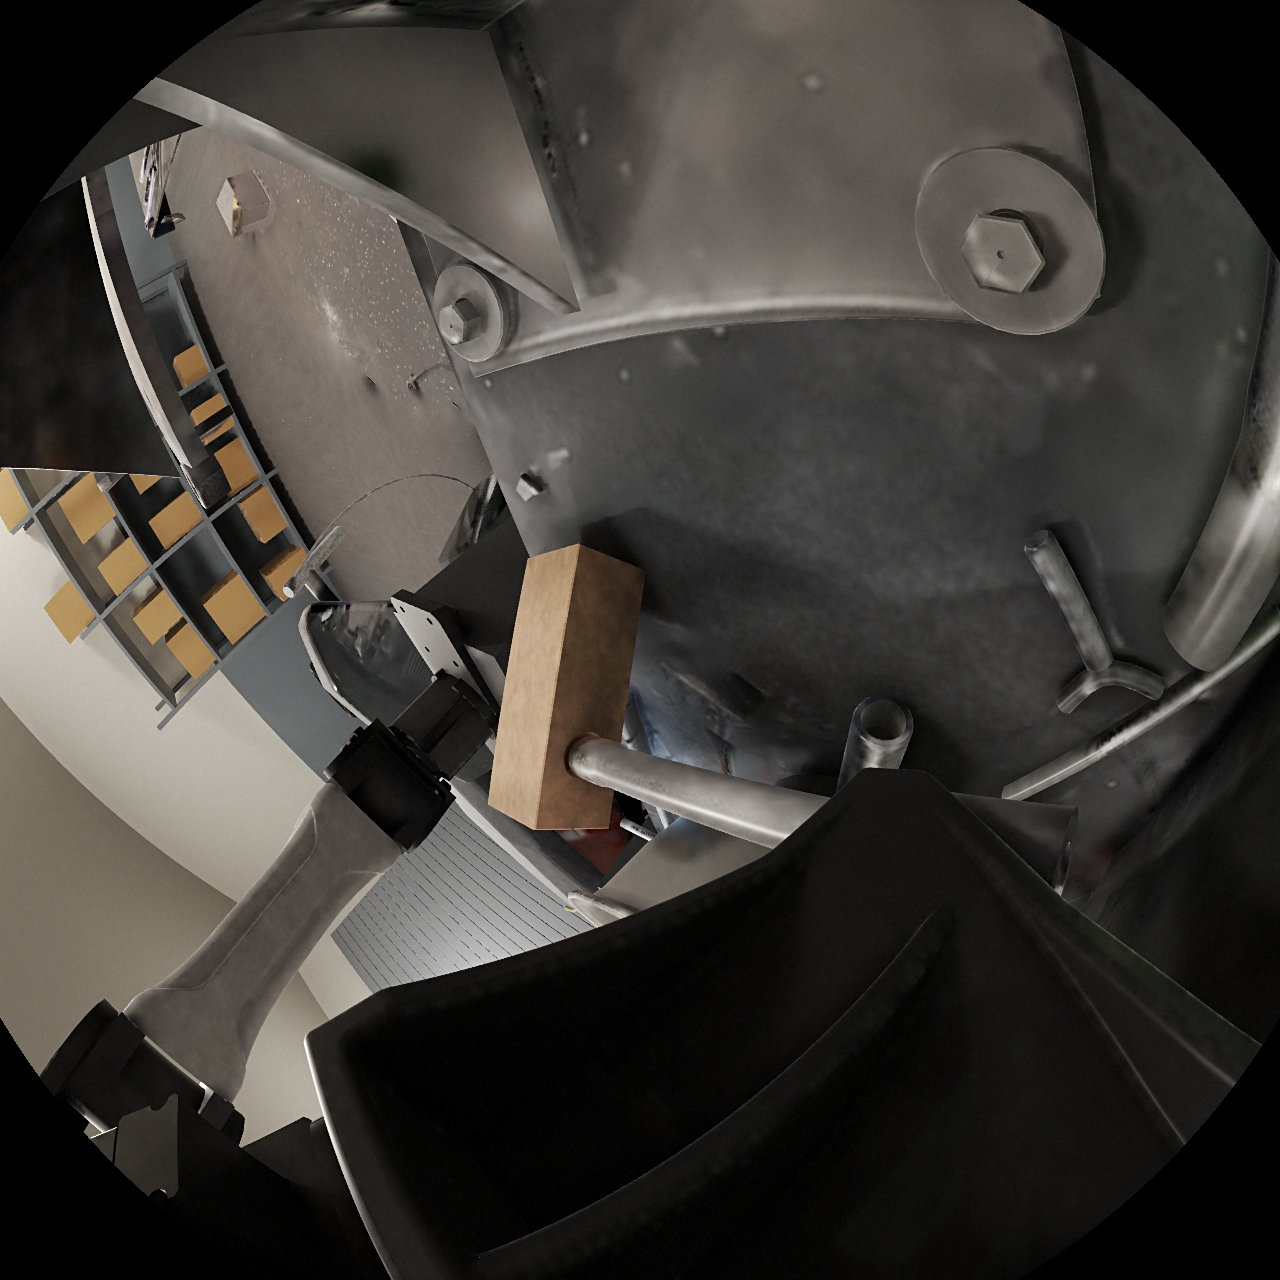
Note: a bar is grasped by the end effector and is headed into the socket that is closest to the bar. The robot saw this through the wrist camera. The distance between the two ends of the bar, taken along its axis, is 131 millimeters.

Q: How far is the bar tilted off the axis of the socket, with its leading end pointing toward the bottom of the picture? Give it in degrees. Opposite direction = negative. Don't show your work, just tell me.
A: -2

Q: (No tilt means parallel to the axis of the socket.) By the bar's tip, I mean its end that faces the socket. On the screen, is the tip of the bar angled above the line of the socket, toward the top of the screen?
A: Yes

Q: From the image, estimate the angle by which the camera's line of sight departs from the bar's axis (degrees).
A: 29

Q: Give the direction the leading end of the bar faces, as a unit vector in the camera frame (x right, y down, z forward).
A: [-0.54, 0.04, 0.84]

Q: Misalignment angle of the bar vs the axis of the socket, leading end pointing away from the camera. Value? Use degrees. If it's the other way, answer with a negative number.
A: 9

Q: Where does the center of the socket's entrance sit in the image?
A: [584, 755]

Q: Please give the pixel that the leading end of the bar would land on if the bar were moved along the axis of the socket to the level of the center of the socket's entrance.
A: [584, 755]

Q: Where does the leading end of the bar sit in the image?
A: [588, 756]
